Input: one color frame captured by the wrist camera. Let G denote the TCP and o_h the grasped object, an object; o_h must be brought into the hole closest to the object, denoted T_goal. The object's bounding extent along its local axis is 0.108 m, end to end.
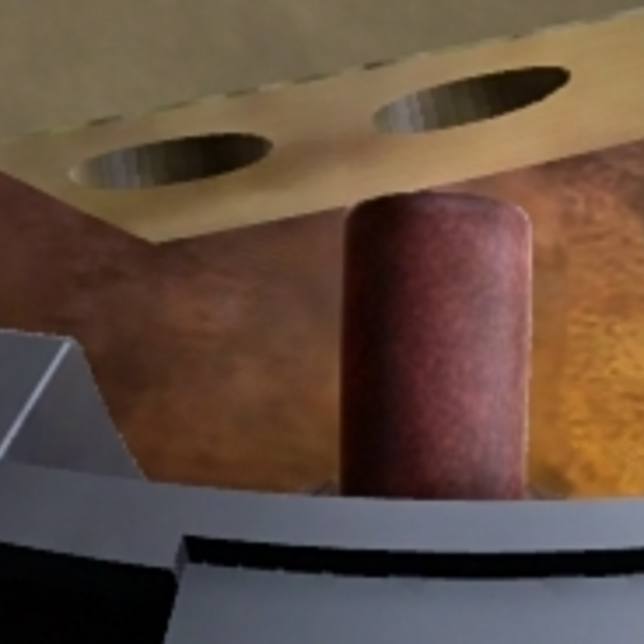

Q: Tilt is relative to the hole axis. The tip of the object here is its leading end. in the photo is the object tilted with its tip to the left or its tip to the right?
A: right

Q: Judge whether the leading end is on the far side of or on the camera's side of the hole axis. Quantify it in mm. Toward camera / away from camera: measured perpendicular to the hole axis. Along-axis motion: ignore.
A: Hard to tell from this view: somewhere between 1.0 mm to the far side and 12.0 mm to the far side. I'd look again from closer, or from another side.

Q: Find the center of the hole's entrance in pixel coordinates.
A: (470, 102)

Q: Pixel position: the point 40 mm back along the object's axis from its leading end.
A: (432, 432)

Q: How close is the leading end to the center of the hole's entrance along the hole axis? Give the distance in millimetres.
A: 13.9 mm

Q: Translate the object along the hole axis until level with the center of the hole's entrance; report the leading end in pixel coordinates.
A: (419, 125)

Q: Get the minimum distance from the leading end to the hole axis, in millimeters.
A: 12.0 mm
